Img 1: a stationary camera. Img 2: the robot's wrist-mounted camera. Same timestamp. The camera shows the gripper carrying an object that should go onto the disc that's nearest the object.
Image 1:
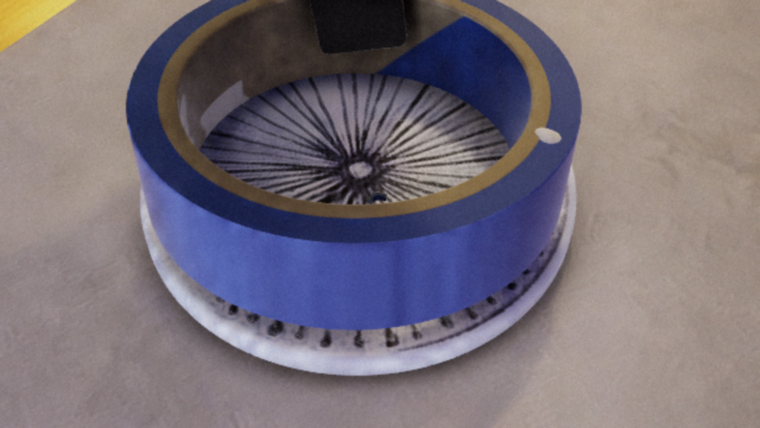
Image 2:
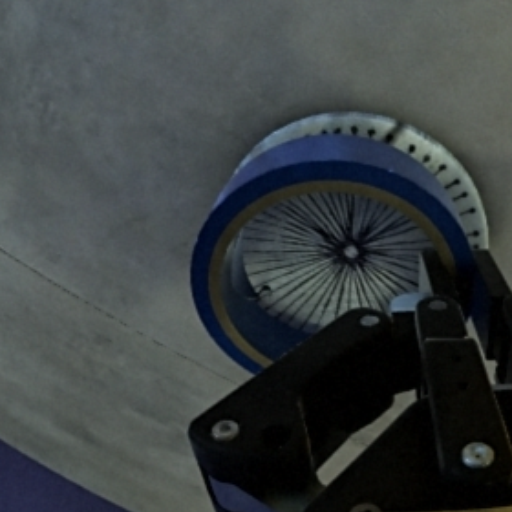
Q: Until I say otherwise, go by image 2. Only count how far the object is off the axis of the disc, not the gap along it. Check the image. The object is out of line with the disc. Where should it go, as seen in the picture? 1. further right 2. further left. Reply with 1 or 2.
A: 1
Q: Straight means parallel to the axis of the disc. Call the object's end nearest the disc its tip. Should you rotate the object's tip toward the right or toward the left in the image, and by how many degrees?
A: Toward the right, 6°
